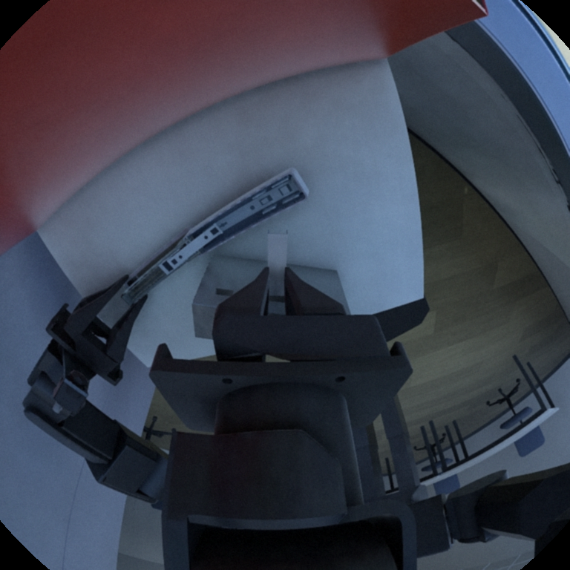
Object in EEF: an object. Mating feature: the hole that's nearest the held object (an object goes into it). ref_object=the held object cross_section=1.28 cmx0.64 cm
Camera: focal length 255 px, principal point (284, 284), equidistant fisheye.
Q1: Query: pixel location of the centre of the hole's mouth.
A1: (275, 298)
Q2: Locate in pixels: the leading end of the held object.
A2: (276, 293)
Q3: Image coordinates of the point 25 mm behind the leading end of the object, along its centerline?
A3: (277, 265)
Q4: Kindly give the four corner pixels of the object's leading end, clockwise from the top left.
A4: (268, 290), (284, 290), (284, 295), (267, 295)
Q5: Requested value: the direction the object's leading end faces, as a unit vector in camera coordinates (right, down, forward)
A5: [-0.04, 0.80, 0.59]
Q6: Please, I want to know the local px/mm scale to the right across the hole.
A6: 1.3
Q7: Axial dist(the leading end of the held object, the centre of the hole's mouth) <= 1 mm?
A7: no
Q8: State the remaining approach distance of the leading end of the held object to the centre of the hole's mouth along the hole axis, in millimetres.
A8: 3.9 mm
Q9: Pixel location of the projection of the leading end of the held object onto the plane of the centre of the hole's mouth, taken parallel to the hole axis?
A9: (275, 297)
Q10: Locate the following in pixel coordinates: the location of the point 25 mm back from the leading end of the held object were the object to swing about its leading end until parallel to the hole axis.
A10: (281, 265)
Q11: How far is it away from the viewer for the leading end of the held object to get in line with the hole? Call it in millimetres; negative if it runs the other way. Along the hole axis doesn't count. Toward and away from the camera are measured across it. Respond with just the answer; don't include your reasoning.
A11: -1.8
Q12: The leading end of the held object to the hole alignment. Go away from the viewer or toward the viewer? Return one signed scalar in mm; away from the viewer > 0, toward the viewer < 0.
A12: -1.8
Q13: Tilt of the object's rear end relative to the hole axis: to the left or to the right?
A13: left
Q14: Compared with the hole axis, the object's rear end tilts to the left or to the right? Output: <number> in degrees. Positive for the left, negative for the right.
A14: 7
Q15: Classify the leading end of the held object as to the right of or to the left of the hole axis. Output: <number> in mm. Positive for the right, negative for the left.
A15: -0.3
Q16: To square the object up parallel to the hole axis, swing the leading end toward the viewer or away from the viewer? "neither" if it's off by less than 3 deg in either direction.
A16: neither
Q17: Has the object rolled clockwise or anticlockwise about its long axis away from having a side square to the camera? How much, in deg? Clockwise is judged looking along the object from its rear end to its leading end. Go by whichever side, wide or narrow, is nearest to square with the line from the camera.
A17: 0 deg
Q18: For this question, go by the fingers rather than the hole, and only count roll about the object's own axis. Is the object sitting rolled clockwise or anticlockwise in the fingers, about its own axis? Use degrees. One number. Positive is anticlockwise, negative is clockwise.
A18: -1
